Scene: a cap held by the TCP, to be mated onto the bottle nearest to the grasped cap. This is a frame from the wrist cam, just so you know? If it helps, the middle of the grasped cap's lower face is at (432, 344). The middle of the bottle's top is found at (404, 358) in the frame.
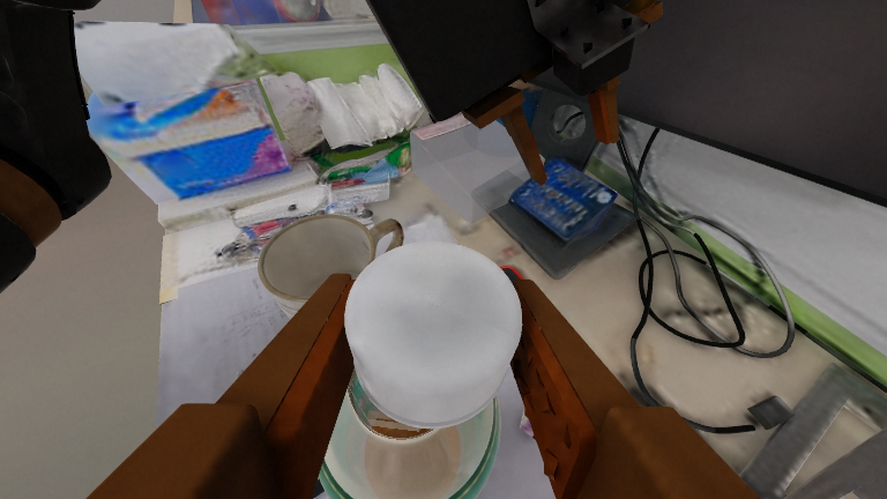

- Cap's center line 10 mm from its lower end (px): (433, 318)
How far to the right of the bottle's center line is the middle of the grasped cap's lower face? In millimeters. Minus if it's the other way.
+6
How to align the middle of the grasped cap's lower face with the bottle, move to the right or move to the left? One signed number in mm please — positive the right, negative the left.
-6
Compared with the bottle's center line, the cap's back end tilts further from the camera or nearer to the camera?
Further
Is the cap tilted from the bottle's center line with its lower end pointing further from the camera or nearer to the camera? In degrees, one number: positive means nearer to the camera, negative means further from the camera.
+4
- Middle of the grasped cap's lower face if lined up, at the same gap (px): (403, 351)
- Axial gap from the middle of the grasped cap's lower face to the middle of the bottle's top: 4 mm
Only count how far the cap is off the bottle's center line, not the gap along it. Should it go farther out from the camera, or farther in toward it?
Farther in toward the camera, 1 mm.
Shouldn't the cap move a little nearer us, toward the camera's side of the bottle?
Yes
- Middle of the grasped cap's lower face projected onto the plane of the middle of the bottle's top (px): (431, 351)
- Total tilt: 4°
